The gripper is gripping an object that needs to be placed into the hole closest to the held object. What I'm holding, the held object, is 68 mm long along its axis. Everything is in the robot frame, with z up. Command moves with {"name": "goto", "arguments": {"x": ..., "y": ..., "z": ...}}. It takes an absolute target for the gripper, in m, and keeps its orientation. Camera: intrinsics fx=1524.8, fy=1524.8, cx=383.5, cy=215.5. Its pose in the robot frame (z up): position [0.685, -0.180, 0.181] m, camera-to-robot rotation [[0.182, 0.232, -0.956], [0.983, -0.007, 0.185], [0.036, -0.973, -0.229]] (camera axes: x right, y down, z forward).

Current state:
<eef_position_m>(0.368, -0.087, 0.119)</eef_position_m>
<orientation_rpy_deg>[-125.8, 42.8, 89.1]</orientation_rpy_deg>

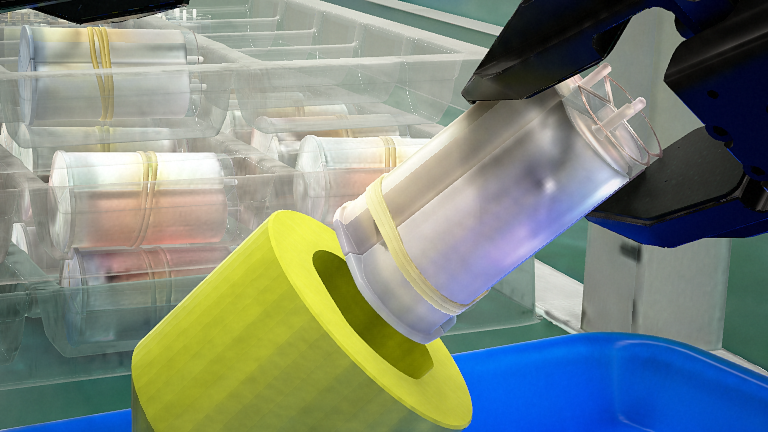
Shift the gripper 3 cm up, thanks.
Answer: {"name": "goto", "arguments": {"x": 0.368, "y": -0.087, "z": 0.149}}

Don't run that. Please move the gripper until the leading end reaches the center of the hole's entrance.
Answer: {"name": "goto", "arguments": {"x": 0.366, "y": -0.091, "z": 0.109}}
